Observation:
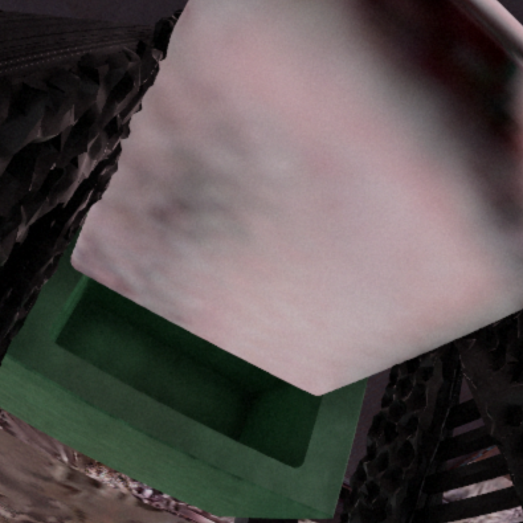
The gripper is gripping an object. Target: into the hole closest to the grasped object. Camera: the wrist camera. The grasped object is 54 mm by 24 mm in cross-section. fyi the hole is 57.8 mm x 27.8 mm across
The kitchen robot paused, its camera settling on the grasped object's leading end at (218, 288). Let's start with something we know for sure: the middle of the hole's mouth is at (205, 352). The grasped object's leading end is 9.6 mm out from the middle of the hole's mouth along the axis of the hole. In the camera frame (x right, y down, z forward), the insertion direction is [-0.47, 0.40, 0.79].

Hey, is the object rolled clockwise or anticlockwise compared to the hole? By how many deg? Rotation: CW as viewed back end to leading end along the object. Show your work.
Across its leading end, its midline runs from (95, 218) to (328, 349)
Matched to the hole, that would run from (98, 214) to (327, 354)
So it's rolled about 3° anticlockwise
So: Anticlockwise, 3 degrees

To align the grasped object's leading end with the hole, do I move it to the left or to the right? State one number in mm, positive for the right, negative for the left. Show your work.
Leading end at (218, 288), hole at (205, 352)
Gap along the axis ≈ 9.6 mm
Pushed straight in, it lands at (199, 306)
Its miss has a component of 7.6 px to the left
Scale that way ≈ 4.57 px/mm
Offset = 7.6 / 4.57 = 1.7 mm
So: +1.7

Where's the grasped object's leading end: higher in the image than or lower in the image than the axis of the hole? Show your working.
Leading end at (218, 288), hole at (205, 352)
Gap along the axis ≈ 9.6 mm
Pushed straight in, it lands at (199, 306)
Its miss has a component of 44.8 px toward the top of the picture
Scale that way ≈ 4.54 px/mm
Offset = 44.8 / 4.54 = 9.9 mm
So: Higher

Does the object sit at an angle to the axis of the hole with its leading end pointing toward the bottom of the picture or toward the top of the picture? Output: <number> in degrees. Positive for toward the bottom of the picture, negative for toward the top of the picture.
+1

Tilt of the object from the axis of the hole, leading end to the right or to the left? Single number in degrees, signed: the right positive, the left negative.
-1

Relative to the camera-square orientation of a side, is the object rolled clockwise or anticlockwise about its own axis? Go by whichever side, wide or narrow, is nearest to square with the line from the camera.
Anticlockwise

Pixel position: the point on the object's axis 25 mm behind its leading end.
(288, 224)

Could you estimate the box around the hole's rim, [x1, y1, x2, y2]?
[44, 228, 332, 471]

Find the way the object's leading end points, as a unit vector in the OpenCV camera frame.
[-0.48, 0.40, 0.78]

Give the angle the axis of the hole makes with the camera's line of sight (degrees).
28 degrees

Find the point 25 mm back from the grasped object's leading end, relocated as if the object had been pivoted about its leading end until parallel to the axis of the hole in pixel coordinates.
(286, 225)
